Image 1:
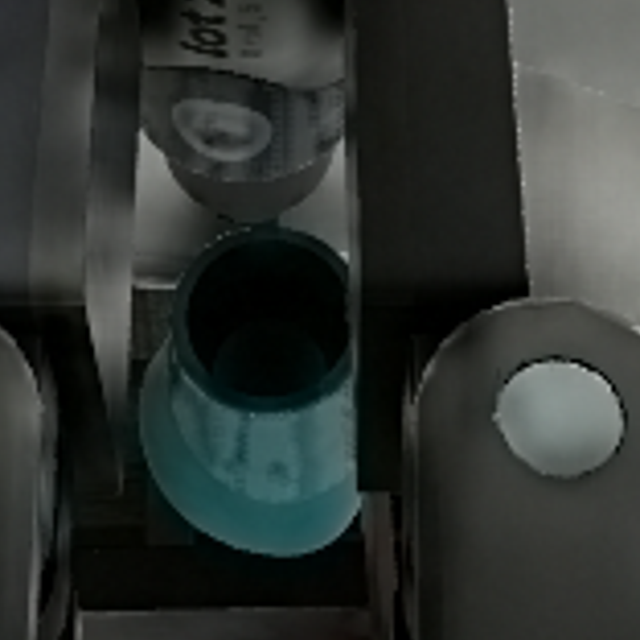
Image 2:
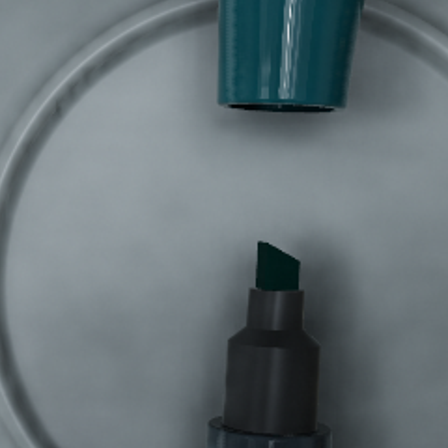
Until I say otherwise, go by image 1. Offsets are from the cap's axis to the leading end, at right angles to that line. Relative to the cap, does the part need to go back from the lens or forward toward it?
Forward toward the lens, 2.0 mm.
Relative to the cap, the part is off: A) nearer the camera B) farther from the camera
B
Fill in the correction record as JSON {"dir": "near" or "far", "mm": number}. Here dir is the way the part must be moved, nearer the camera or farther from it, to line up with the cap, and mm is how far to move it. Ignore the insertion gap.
{"dir": "near", "mm": 2.0}
